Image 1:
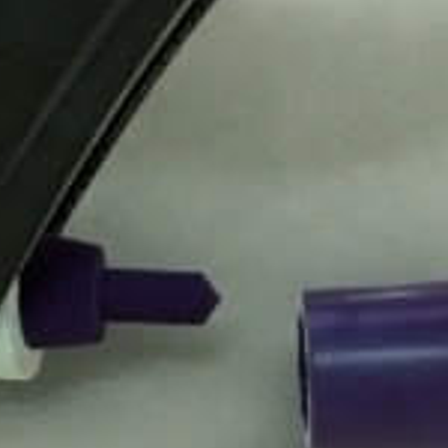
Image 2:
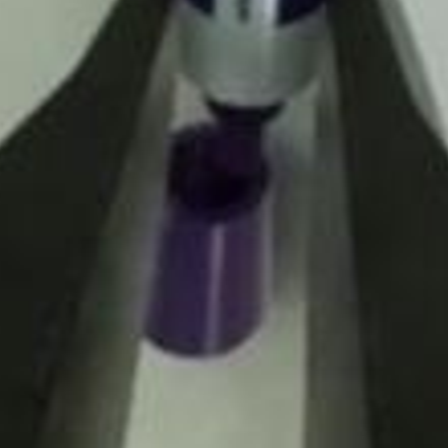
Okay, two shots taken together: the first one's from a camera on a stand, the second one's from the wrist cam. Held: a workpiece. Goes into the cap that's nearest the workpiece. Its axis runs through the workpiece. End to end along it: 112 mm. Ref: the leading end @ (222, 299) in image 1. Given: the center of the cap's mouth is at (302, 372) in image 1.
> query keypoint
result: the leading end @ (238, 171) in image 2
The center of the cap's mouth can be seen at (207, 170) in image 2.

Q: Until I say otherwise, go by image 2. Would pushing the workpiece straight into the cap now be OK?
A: No. Shift the workpiece 3.7 mm left and 5.9 mm to the far side. Then push it straight in.
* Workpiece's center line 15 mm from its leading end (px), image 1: (70, 292)
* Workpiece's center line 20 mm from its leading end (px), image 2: (249, 42)
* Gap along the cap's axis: 7.4 mm
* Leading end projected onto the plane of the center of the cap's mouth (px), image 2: (234, 214)
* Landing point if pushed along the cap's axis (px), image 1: (298, 300)
